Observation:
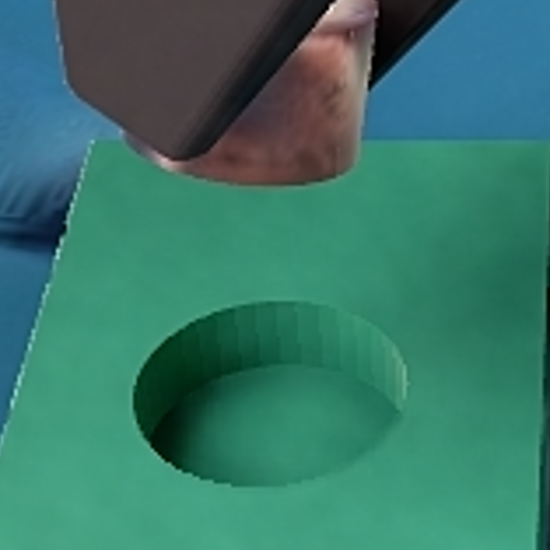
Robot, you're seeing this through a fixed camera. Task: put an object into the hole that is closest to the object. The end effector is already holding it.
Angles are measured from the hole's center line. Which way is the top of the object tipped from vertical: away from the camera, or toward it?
away
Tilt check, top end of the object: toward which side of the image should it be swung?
Left
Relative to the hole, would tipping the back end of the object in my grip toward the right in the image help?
No
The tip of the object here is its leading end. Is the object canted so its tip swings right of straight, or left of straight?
Left
